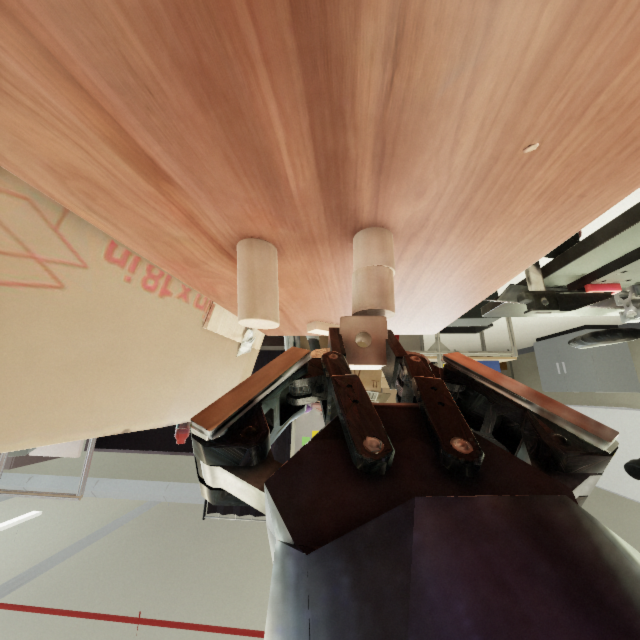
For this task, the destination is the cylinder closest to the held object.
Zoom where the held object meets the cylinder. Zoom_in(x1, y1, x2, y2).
zoom_in(300, 290, 410, 400)
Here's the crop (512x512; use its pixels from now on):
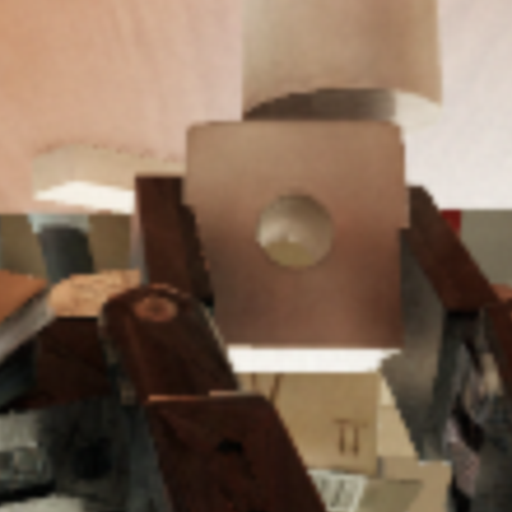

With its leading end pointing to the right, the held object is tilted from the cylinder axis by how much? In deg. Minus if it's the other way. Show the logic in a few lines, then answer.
Leading end at (286, 149)
30 mm back along its center line: (290, 358)
If it were straight, that would be at (292, 359)
The difference has a component of 1.2 px to the left
At about 7.35 px/mm, that's 1.2 / 7.35 = 0.2 mm
Its rear end leans asin(0.2 / 30) = 0° that way
Answer: 0

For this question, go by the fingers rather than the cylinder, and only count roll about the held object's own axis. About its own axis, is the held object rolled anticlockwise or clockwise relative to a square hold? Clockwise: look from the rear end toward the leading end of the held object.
Anticlockwise
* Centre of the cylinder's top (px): (341, 119)
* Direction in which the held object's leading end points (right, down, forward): [0.03, -0.96, 0.28]
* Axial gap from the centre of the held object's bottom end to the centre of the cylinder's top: 4.1 mm
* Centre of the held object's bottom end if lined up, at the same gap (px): (342, 147)
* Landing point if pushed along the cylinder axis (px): (286, 121)
